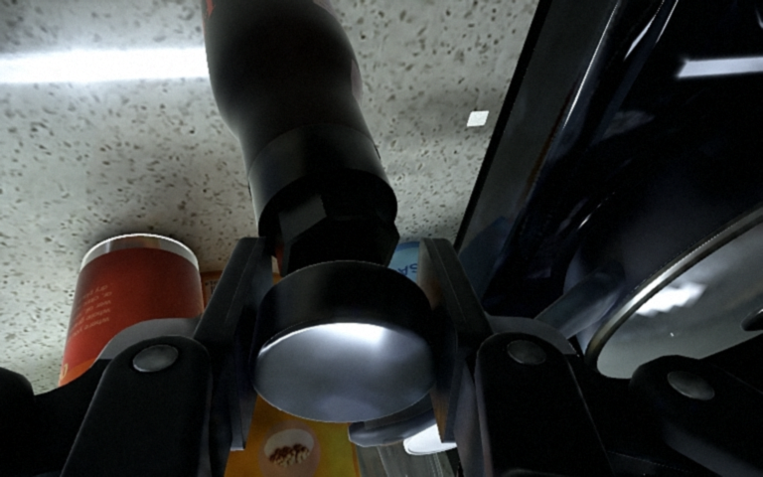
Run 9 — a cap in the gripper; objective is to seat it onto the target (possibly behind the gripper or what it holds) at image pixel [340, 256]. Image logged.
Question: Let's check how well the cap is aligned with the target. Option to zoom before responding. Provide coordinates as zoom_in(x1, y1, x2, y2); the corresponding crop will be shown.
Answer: zoom_in(160, 110, 470, 420)
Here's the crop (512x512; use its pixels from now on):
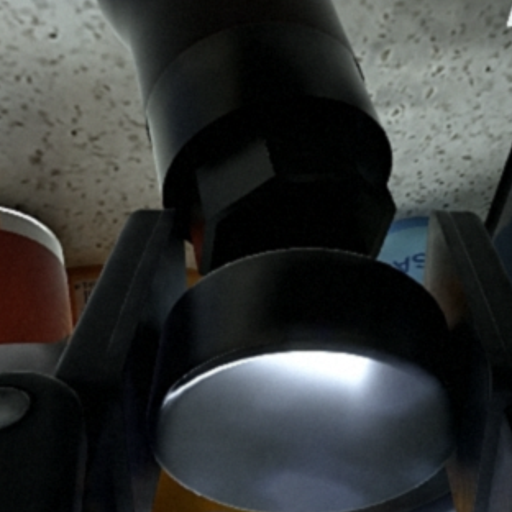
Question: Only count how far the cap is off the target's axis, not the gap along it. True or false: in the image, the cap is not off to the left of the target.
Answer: False
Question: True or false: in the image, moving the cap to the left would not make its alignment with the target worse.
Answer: False
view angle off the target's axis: 53.1°
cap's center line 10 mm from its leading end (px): (307,421)
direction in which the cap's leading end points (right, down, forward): [-0.06, -0.66, 0.75]
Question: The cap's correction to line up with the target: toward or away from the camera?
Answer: Away
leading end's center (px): (307,345)
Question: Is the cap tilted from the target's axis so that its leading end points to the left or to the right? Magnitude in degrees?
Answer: 12.1° right
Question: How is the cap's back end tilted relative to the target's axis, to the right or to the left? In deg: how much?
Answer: 12.1° left
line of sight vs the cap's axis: 51.3°
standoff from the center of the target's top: 17 mm
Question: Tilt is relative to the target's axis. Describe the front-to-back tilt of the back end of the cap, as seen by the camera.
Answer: Leaning toward the camera
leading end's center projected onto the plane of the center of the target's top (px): (275,232)
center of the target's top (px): (298,240)
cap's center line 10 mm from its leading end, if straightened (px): (329,425)
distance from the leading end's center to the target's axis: 4 mm
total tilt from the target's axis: 16.1°
